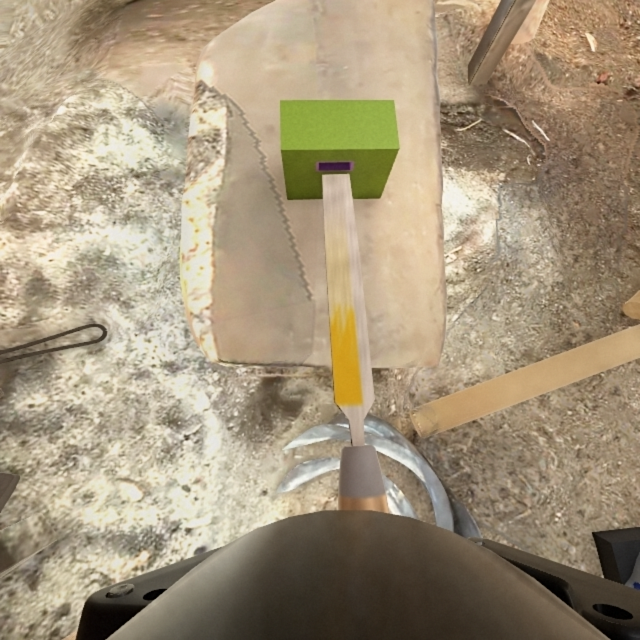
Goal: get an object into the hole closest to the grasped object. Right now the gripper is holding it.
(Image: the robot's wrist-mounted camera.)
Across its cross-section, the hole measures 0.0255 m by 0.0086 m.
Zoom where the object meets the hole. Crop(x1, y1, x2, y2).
crop(230, 90, 400, 260)
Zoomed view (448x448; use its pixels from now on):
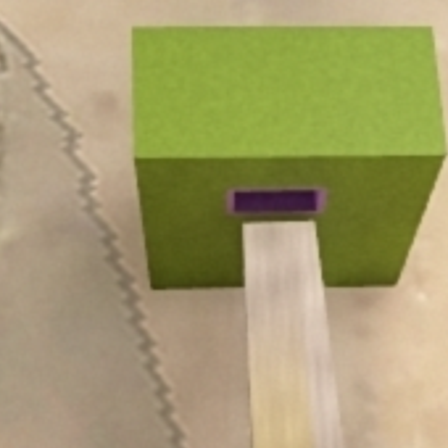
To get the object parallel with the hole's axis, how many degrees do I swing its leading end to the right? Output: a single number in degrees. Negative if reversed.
1
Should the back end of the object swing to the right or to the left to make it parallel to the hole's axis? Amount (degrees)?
Left, 1 degree
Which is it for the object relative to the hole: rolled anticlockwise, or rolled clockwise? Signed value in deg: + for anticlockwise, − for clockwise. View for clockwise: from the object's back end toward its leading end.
2
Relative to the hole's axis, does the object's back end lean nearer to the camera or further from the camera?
Nearer
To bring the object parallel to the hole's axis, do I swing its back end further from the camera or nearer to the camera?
Further
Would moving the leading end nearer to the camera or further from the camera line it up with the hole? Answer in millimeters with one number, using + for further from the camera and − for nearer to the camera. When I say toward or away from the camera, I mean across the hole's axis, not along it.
2.6
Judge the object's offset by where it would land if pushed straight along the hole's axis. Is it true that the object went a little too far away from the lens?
No
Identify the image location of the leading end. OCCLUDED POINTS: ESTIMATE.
[278, 228]
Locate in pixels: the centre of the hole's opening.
[276, 201]
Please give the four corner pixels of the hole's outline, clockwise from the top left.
[234, 191], [320, 190], [316, 211], [233, 212]
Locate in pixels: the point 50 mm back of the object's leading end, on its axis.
[289, 365]
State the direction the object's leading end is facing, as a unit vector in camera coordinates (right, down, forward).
[-0.04, -0.93, 0.37]
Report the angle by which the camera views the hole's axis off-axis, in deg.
50 degrees
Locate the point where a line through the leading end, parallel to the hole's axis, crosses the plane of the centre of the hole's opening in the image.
[276, 195]
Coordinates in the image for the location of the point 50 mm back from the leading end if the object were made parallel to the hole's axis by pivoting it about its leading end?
[287, 384]
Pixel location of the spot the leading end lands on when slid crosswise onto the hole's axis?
[278, 234]
